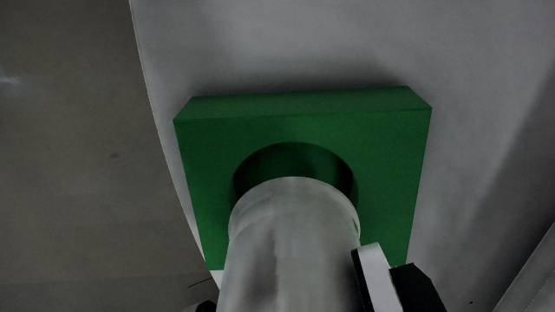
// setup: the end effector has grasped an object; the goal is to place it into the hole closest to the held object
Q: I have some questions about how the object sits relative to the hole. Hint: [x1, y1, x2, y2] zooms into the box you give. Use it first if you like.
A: [170, 22, 460, 312]
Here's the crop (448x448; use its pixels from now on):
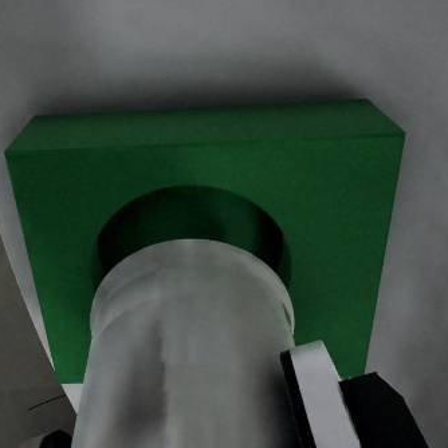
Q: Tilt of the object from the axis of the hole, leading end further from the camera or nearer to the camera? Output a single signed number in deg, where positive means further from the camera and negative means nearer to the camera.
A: -1
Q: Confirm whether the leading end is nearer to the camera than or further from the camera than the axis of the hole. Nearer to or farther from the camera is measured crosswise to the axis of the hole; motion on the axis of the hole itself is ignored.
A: further
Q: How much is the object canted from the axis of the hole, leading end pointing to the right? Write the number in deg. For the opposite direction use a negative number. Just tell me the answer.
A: 0
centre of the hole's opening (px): (190, 275)
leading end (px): (191, 320)
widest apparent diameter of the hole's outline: 201 px
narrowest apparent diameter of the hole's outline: 164 px
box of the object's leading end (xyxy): [92, 236, 291, 389]
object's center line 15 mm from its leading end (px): (192, 372)
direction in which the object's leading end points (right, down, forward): [0.03, -0.48, 0.87]
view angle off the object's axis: 42°
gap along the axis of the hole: 0.83 cm
